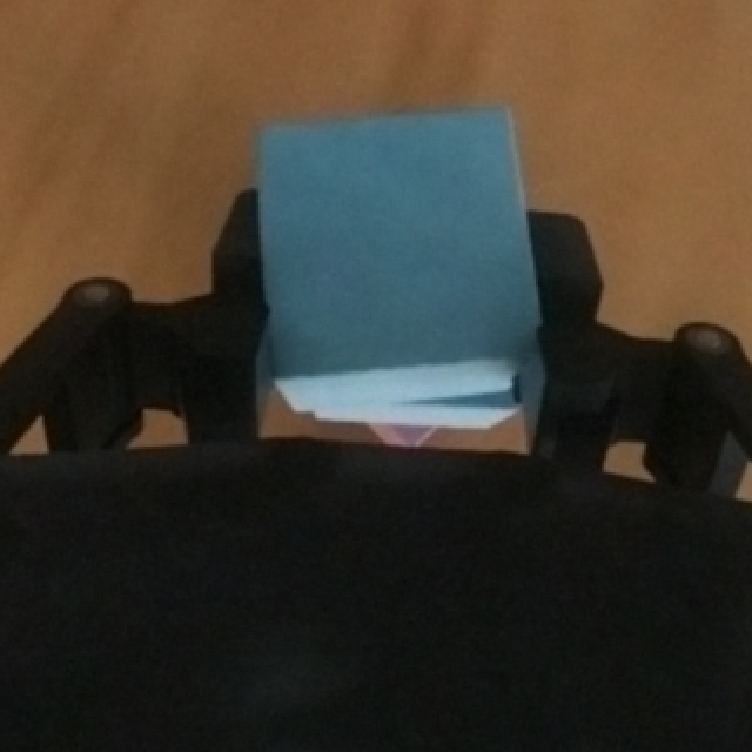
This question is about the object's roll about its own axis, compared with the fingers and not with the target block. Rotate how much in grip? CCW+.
-10°

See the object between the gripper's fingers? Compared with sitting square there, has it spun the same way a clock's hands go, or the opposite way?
It has spun the opposite way to a clock's hands, by 10°.

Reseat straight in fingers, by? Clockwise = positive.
+10°

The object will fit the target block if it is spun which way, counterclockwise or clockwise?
clockwise

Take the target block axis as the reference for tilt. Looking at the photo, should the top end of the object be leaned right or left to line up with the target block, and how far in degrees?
Right, 2°

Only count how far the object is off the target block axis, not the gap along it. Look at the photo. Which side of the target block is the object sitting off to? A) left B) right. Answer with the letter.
A

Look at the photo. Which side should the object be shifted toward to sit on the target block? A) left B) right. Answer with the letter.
B

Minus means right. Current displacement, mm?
4.3 mm
